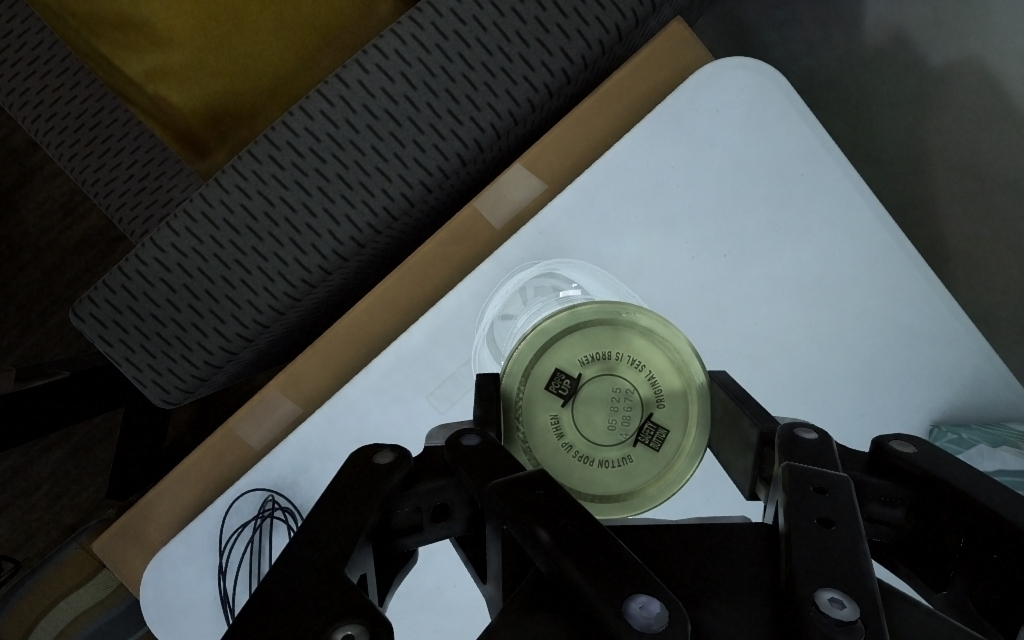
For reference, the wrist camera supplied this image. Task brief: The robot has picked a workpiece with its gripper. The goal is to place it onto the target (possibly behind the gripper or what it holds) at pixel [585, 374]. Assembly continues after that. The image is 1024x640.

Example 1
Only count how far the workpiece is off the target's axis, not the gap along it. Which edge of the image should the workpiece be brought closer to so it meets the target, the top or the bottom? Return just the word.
top
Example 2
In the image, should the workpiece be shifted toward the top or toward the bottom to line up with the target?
Toward the top
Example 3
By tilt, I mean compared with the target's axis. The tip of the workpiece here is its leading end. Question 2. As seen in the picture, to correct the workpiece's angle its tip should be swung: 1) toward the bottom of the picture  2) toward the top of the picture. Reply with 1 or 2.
2
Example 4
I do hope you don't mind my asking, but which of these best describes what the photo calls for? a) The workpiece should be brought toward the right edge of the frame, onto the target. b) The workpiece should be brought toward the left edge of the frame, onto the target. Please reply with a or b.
a
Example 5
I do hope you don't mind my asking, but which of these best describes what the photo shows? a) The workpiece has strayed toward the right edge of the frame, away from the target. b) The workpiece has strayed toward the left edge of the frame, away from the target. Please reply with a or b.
b
